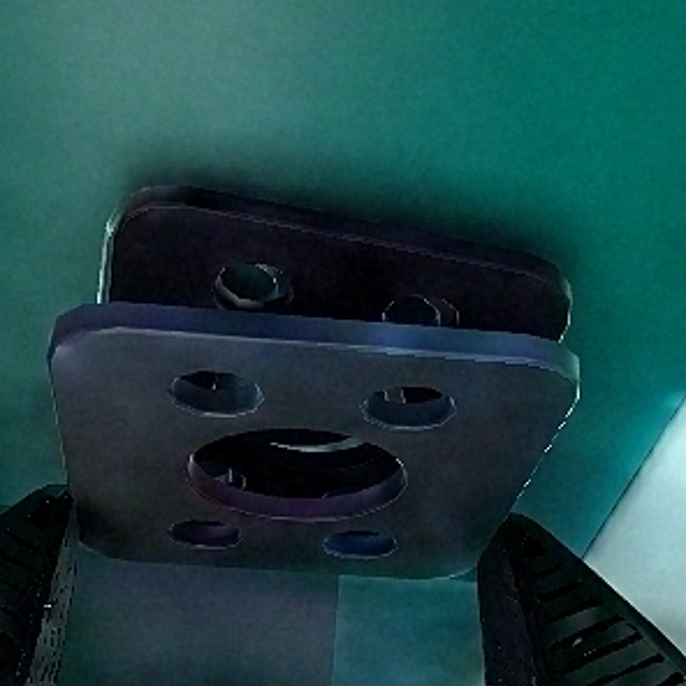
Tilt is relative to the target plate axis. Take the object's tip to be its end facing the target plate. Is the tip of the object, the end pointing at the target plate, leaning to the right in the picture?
No
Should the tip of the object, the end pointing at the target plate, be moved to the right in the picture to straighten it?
Yes
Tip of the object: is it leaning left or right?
Left.
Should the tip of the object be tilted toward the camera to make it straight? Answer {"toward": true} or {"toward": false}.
{"toward": false}
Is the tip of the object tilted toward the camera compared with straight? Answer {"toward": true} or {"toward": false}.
{"toward": true}
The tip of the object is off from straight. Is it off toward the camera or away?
toward
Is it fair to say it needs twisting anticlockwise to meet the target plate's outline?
No
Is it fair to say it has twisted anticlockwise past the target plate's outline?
Yes
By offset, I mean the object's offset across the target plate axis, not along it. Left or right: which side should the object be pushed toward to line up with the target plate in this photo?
right
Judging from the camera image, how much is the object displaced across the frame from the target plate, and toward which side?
0.7 mm toward the left
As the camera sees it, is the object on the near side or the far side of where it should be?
the near side
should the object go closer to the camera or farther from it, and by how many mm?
farther from the camera, 7.1 mm
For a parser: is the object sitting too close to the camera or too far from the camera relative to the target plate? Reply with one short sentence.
It is too close to the camera.
